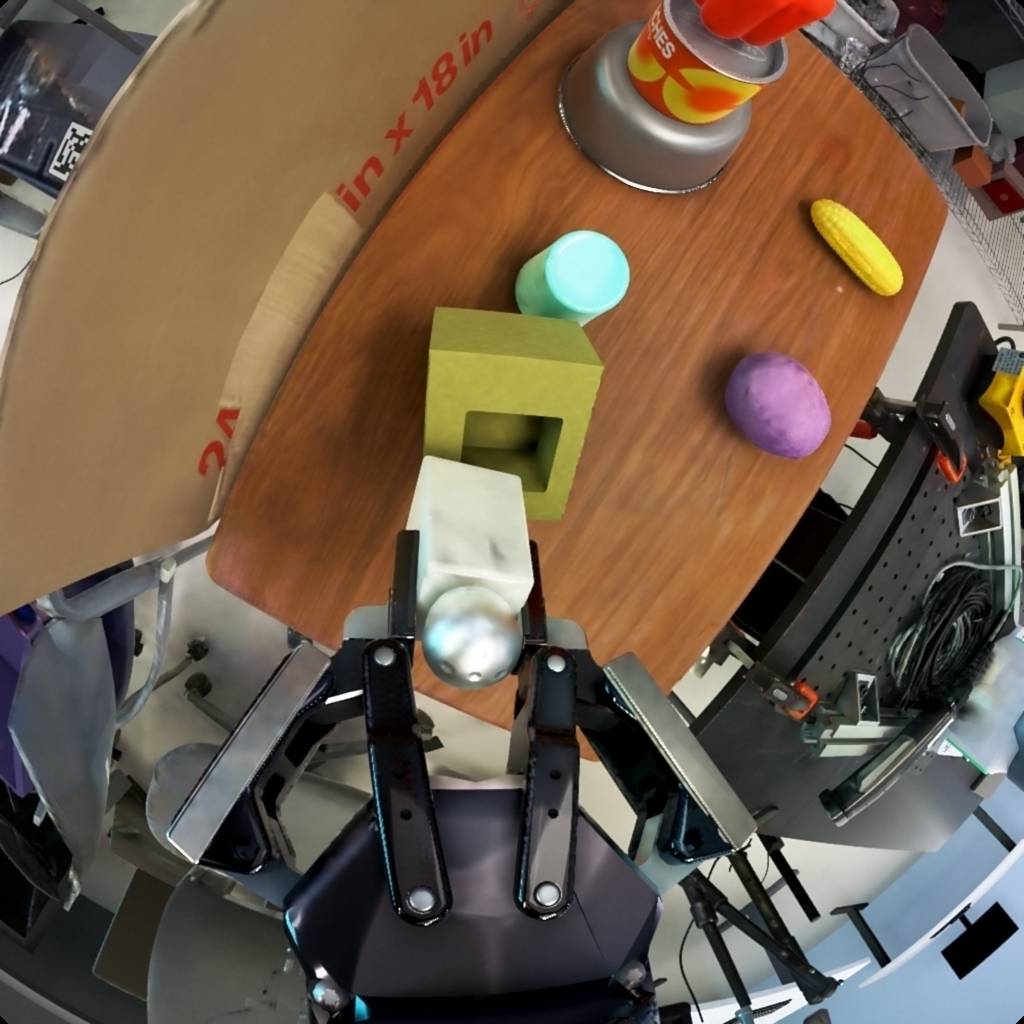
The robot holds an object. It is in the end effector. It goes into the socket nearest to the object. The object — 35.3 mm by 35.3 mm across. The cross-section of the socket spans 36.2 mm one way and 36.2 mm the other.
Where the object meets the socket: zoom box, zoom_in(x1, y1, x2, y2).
zoom_in(230, 300, 760, 830)
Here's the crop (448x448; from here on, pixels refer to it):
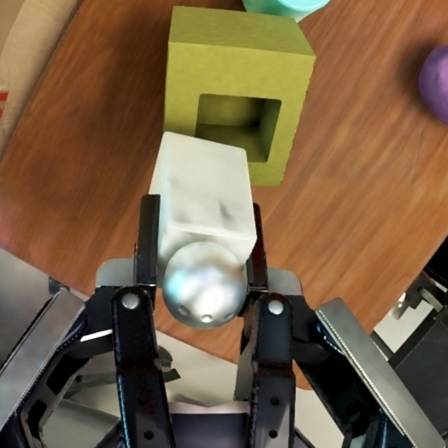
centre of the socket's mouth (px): (235, 130)
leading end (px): (195, 174)
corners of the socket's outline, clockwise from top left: (199, 93), (282, 99), (267, 162), (192, 158)
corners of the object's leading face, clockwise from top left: (164, 129), (246, 148), (222, 214), (146, 200)
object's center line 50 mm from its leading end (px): (200, 251)
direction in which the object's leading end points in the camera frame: [-0.12, -0.52, 0.85]
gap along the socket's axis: 18.5 mm
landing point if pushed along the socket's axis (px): (194, 148)
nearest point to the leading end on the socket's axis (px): (239, 156)
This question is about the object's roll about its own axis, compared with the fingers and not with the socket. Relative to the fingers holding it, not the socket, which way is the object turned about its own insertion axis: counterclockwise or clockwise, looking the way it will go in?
Clockwise
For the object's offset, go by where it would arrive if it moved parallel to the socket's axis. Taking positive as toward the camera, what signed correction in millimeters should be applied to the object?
+8.5 mm
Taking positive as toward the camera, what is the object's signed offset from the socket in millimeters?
-8.5 mm
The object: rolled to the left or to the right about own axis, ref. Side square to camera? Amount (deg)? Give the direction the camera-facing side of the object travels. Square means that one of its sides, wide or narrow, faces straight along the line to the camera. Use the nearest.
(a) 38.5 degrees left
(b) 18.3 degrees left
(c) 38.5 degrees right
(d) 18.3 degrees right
d
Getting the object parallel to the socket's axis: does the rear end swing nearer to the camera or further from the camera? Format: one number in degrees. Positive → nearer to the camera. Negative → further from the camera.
-11.0
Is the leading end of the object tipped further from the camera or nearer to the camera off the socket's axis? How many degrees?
further, 11.0 degrees
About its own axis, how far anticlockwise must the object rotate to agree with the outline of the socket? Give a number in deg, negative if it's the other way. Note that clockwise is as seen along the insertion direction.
+10.6
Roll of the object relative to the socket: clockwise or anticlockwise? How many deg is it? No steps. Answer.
clockwise, 10.6 degrees
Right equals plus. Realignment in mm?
19.4 mm
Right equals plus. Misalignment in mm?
-19.4 mm
